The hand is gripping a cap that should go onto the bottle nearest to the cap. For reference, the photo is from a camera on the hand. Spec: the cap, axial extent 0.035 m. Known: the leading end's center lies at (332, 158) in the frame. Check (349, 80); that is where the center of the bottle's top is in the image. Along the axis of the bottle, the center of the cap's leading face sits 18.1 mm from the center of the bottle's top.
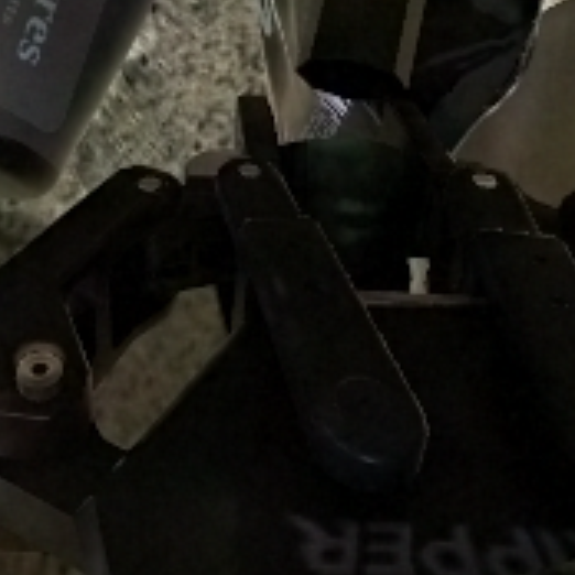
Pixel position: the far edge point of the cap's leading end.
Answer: (328, 175)
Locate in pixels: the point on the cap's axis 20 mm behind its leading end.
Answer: (334, 246)
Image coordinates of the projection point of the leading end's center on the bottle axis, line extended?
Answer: (332, 153)
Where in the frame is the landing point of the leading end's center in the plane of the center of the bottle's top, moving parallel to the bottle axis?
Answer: (348, 85)
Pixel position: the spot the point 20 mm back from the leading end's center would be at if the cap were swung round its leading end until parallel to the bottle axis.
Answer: (313, 243)
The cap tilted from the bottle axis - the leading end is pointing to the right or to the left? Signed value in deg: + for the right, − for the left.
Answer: -13
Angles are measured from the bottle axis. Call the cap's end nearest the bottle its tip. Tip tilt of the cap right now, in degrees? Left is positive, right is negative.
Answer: +13°
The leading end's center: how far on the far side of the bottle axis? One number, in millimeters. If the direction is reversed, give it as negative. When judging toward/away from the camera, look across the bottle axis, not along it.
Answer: 3.4
